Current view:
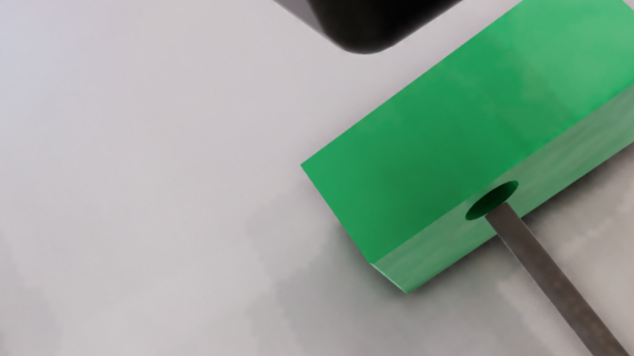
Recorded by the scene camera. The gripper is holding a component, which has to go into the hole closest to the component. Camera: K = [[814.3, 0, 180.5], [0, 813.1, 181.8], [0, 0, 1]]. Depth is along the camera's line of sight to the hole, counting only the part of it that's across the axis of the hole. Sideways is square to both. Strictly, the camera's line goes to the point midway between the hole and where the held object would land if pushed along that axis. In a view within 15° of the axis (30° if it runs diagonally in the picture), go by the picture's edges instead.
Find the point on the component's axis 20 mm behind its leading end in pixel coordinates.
[576, 312]

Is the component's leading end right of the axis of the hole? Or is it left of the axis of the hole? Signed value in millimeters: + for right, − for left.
0

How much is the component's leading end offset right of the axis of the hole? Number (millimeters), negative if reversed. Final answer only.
0

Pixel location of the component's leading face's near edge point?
[494, 208]

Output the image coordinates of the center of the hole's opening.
[491, 200]

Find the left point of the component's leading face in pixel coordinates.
[484, 217]

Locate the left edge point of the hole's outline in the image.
[465, 219]

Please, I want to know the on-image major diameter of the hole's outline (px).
65 px

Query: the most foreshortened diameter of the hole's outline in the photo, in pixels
17 px

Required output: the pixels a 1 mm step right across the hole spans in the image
6.3

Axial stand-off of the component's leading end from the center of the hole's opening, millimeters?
1 mm

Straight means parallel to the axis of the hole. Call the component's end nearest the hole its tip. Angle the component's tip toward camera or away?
away

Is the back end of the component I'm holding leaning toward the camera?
No.

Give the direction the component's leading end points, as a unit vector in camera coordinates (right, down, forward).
[-0.50, -0.79, 0.35]

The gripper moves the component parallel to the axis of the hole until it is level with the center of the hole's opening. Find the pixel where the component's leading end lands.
[490, 203]
